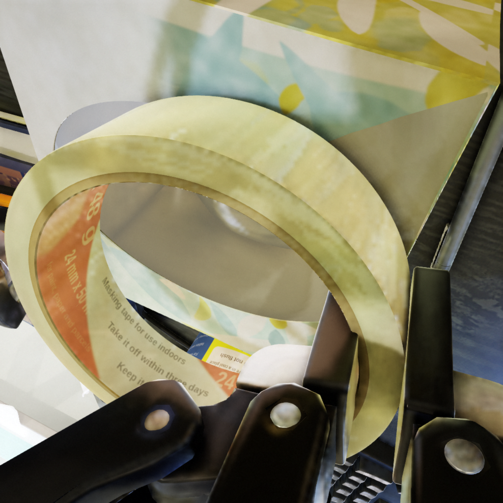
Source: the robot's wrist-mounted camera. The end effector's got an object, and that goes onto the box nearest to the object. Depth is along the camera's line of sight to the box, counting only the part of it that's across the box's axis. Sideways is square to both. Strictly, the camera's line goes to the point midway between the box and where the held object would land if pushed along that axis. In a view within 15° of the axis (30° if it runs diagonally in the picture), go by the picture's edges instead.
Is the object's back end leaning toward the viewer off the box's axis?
yes

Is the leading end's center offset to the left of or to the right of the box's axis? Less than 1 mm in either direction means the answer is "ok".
right

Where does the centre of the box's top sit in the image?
[193, 221]

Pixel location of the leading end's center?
[224, 275]

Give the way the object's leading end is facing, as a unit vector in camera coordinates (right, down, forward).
[0.34, -0.55, 0.77]

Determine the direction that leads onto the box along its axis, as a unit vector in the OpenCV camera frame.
[0.41, -0.64, 0.65]

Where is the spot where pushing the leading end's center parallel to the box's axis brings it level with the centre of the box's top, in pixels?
[240, 251]
